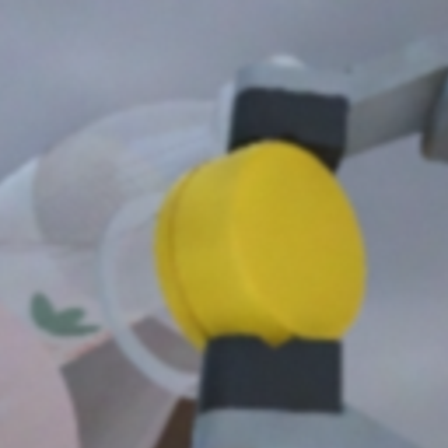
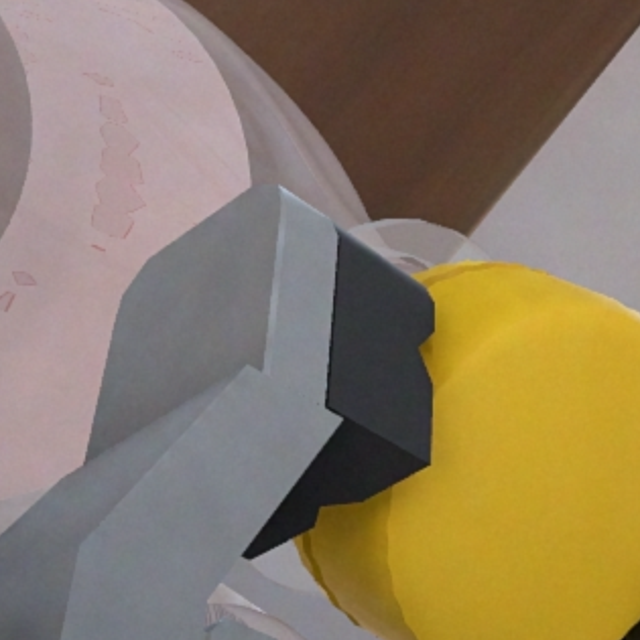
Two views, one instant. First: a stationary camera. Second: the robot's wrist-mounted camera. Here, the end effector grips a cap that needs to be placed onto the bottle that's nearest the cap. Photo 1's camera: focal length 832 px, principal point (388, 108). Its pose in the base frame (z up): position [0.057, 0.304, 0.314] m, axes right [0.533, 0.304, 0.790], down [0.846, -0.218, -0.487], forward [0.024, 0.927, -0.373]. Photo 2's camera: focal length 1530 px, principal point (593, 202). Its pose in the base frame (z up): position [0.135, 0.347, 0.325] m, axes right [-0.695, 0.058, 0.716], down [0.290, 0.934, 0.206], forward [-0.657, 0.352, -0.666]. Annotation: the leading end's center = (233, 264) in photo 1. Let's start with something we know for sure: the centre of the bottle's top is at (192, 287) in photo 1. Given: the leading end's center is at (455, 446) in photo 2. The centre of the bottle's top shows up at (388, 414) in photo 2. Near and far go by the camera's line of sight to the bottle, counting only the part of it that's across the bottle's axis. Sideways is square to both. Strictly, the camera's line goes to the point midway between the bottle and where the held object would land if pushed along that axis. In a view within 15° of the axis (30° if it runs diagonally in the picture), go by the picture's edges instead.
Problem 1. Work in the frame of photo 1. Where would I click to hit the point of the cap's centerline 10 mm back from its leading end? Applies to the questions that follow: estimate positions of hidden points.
(284, 246)
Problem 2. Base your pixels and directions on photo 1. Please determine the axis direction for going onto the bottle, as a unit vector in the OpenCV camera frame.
[-0.79, 0.49, 0.37]
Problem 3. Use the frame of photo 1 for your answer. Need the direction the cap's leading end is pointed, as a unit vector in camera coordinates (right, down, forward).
[-0.82, 0.35, 0.46]
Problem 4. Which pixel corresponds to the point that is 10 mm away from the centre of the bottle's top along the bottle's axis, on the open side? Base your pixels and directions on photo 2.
(466, 451)
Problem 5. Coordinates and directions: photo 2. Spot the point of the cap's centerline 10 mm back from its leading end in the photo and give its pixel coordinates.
(526, 481)
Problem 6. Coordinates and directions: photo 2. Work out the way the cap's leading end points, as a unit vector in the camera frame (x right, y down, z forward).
[-0.61, -0.15, 0.78]
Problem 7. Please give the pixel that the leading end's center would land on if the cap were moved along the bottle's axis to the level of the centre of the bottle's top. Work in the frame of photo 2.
(387, 414)
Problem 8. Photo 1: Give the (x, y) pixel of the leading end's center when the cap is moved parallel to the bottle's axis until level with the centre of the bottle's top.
(192, 287)
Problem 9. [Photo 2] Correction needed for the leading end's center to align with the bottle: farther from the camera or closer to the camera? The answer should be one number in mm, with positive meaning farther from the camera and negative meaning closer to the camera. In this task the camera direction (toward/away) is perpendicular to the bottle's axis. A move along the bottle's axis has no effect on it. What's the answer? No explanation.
0.0
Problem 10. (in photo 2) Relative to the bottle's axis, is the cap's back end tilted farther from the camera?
no
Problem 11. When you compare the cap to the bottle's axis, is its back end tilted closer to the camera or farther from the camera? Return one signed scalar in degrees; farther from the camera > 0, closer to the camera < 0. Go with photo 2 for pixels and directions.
-10
